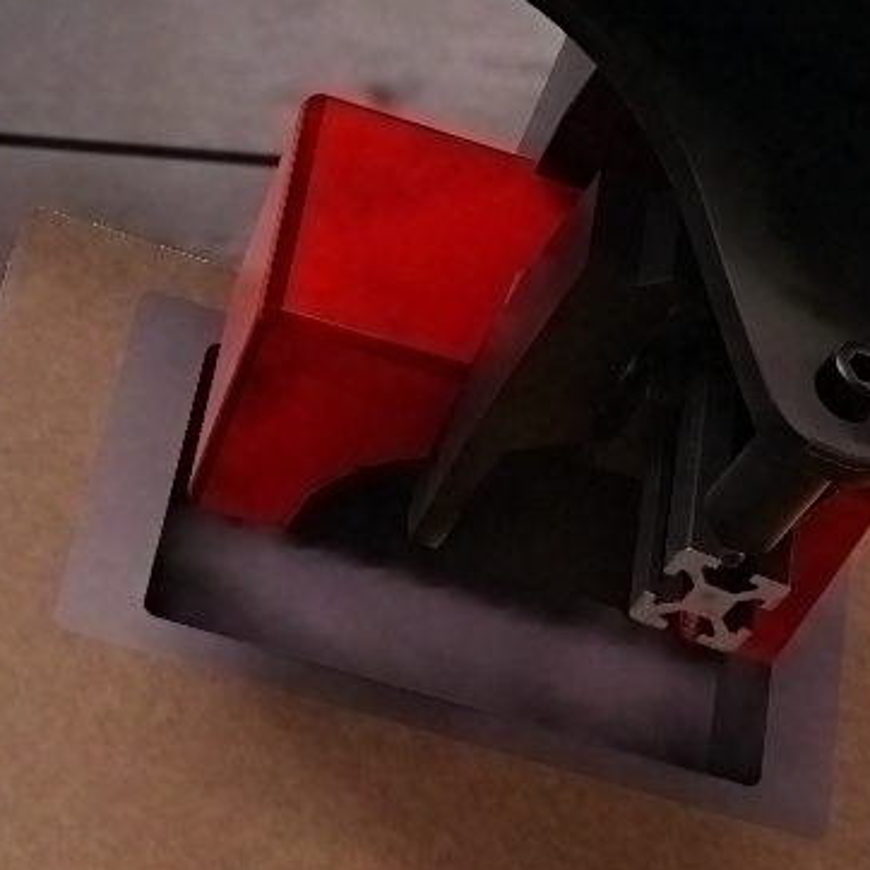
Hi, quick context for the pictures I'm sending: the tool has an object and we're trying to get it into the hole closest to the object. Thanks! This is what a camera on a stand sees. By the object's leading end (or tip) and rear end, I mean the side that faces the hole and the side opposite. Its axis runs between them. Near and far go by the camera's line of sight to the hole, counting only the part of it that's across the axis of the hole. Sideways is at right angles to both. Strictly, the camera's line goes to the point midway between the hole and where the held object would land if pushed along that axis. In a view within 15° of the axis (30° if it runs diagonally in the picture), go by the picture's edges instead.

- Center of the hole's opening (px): (482, 564)
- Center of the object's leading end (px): (504, 472)
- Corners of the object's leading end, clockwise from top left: (234, 279), (789, 444), (776, 667), (184, 503)
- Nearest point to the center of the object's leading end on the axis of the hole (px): (524, 498)

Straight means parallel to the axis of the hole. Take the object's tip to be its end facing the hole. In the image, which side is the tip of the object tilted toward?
Right

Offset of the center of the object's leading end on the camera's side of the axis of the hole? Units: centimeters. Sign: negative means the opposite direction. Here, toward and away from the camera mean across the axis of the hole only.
-0.1

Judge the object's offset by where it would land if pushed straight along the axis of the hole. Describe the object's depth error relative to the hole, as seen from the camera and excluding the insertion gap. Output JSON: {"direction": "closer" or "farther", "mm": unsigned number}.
{"direction": "farther", "mm": 1}

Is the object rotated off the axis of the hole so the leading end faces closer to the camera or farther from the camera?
Closer

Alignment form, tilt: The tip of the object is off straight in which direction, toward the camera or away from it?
The tip is off straight by 3° toward the camera.

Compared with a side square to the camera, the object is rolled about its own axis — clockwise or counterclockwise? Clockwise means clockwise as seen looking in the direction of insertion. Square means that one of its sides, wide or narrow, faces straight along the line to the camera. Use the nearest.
Counterclockwise

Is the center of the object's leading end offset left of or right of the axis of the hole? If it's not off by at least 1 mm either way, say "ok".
Left
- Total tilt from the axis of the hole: 4°
